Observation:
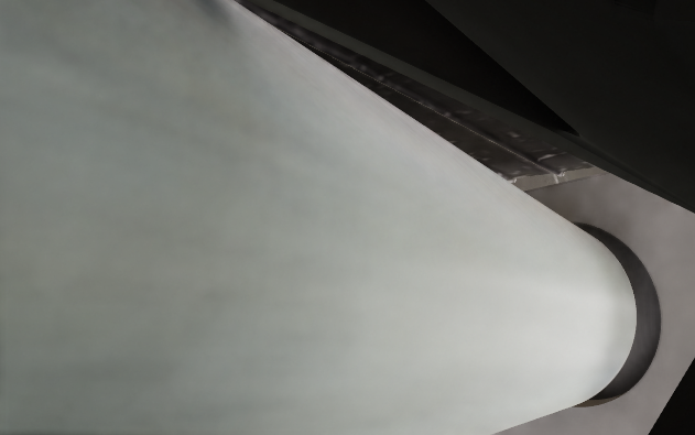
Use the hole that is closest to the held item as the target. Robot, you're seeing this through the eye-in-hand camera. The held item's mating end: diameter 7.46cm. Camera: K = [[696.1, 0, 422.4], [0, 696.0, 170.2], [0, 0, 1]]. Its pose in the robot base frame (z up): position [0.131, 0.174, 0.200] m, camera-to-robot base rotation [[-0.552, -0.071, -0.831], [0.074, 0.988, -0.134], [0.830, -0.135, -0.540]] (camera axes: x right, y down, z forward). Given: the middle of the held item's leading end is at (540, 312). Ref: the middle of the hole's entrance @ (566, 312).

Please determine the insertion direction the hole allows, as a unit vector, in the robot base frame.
[-1.00, 0.00, 0.00]

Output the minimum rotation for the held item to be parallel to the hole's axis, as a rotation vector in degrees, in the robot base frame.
[0, 9, 7]

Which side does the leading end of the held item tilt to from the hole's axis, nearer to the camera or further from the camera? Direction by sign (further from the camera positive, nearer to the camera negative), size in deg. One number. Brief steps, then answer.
Leading end at (540, 312)
50 mm back along its center line: (499, 306)
If it were straight, that would be at (479, 327)
The difference has a component of 23.0 px nearer to the camera
At about 2.6 px/mm, that's 23.0 / 2.6 = 8.8 mm
Its tail end leans asin(8.8 / 50) = 10° that way, so its leading end points further from the camera
Final answer: 10

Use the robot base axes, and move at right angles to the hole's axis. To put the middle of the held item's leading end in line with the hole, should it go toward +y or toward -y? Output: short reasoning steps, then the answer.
Move toward the bottom of the picture ≈ 2.6 mm, along [0.00, 0.98, 0.19]
Move further from the camera ≈ -6.0 mm, along [0.00, 0.19, -0.98]
y: 2.6 × 0.98 + -6.0 × 0.19 = 1.4 mm
Final answer: +y

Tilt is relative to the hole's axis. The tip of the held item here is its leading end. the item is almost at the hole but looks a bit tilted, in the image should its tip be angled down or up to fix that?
its tip should be angled up.

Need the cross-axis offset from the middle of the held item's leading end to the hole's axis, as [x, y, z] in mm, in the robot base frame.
[0.0, 1.4, 6.4]

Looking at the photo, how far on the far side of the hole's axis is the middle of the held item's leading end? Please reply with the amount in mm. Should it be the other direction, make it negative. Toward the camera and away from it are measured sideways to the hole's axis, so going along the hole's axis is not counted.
6.0

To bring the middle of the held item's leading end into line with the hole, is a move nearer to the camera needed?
yes

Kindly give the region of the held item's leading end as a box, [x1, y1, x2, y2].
[453, 221, 636, 409]

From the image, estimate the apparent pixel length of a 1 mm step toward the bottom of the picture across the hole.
2.5

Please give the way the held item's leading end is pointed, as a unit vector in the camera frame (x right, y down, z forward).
[0.42, 0.22, 0.88]

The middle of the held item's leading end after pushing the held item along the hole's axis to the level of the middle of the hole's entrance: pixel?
(551, 309)
